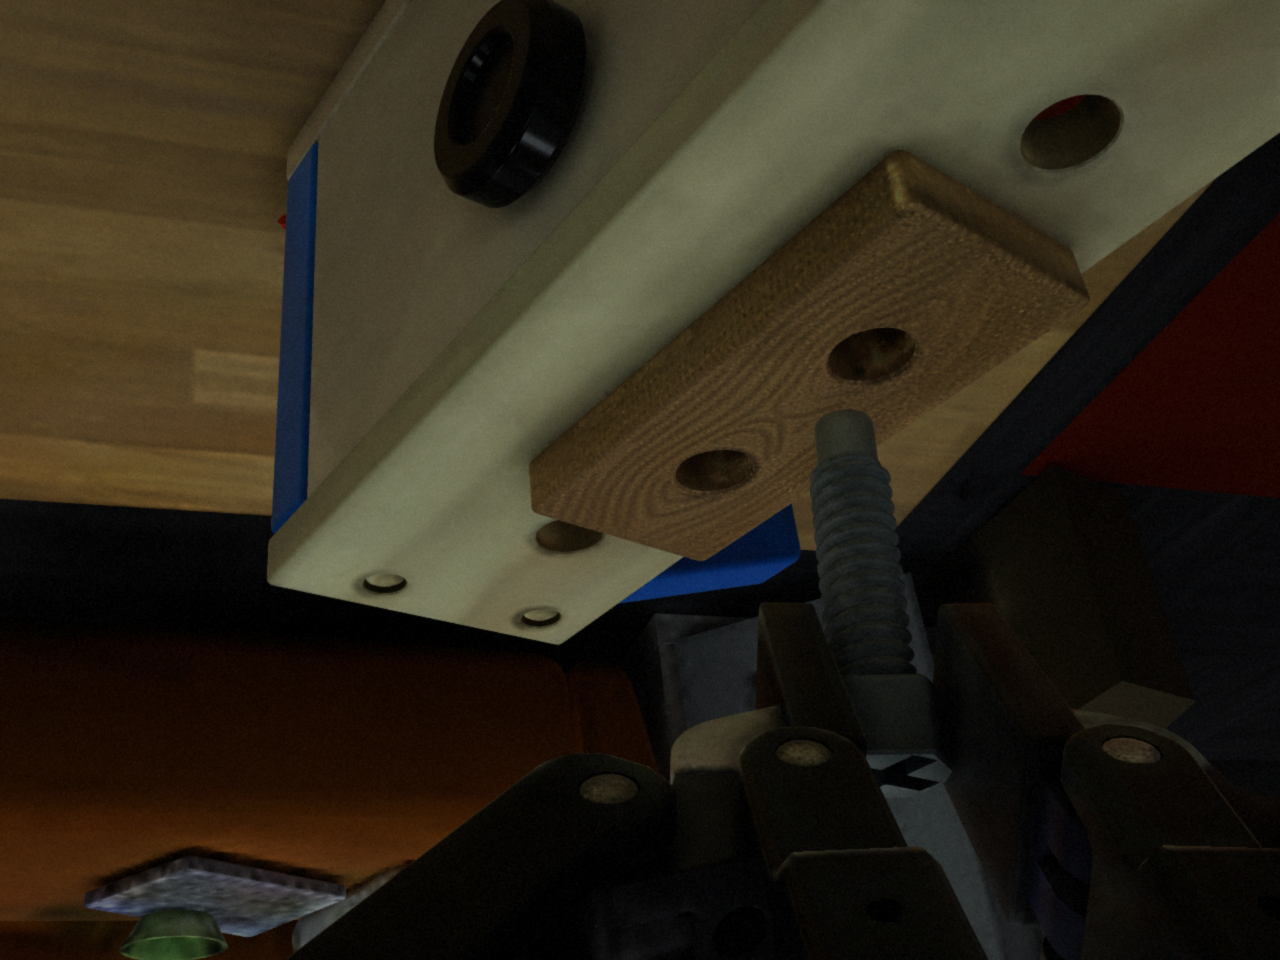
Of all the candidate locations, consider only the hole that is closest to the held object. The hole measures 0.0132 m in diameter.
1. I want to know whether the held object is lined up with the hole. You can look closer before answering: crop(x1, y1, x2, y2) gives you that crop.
crop(540, 290, 990, 740)
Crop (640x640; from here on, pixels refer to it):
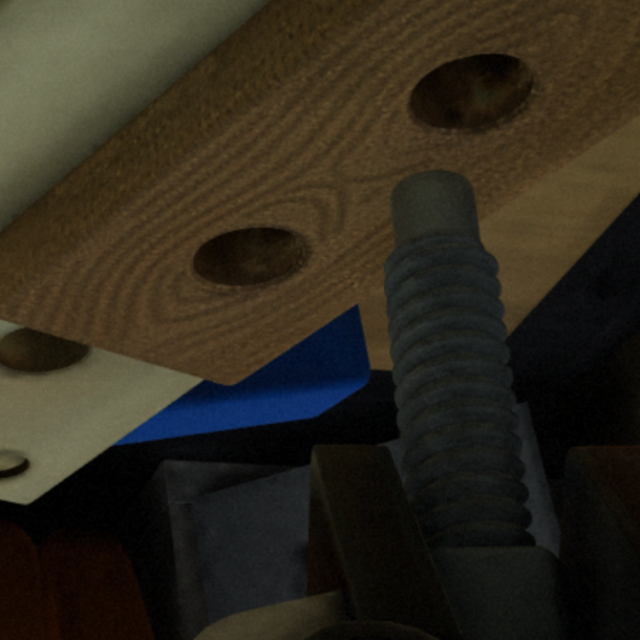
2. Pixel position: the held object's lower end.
(431, 190)
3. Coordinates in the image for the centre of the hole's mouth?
(472, 95)
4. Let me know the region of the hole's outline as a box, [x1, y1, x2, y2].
[410, 56, 534, 132]
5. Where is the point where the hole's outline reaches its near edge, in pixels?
(465, 59)
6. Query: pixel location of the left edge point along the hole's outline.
(411, 110)
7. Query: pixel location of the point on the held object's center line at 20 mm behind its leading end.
(451, 364)
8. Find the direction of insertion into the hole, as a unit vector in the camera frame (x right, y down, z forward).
[-0.11, -0.84, 0.53]
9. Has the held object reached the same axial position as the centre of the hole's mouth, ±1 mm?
No
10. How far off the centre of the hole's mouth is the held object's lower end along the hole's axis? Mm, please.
13 mm
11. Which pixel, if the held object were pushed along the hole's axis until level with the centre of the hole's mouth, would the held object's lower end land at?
(407, 87)
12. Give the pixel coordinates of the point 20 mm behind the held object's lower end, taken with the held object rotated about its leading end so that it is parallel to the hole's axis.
(470, 363)
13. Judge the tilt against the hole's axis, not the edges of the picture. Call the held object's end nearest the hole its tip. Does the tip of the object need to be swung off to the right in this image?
No.
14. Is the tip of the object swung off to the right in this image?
Yes.
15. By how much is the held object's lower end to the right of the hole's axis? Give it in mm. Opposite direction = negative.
-6
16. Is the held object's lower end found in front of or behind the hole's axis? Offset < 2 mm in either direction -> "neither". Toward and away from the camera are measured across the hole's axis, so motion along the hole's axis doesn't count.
In front
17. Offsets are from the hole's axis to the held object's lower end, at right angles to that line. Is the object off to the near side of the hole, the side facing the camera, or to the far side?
near
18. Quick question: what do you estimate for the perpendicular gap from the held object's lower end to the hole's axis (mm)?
8
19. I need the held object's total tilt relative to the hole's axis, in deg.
5.5
